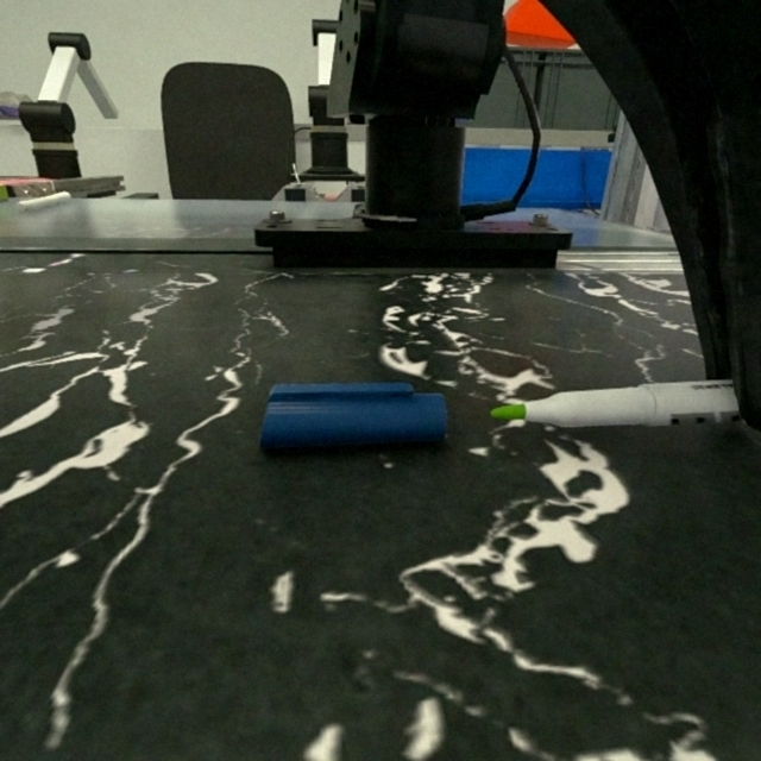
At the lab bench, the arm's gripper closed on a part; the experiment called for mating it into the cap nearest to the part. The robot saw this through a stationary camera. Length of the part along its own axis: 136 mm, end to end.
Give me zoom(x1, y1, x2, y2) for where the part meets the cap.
zoom(390, 300, 620, 530)
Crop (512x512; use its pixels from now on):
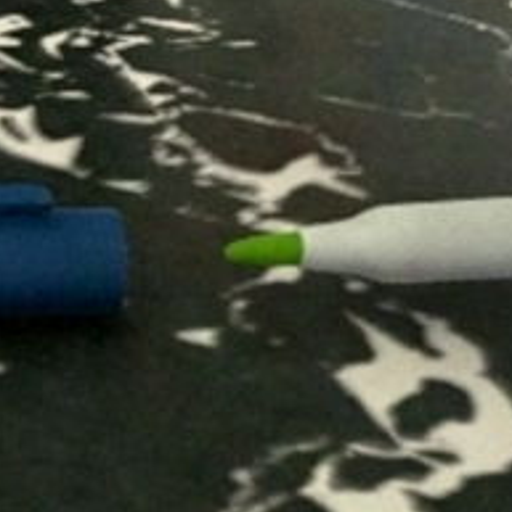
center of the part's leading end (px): (225, 252)
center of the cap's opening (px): (115, 259)
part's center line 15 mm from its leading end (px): (365, 245)
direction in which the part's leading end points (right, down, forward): [-0.99, 0.05, -0.10]
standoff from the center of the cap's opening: 1.1 cm
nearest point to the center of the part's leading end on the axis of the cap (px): (216, 257)
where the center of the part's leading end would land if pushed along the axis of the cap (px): (121, 255)
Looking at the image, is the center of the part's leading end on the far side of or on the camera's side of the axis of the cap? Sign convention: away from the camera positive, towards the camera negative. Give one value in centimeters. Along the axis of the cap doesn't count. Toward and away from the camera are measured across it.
-0.3
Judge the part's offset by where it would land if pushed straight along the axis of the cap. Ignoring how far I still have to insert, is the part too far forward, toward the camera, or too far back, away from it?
It's too far forward.
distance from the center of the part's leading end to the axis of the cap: 0.3 cm
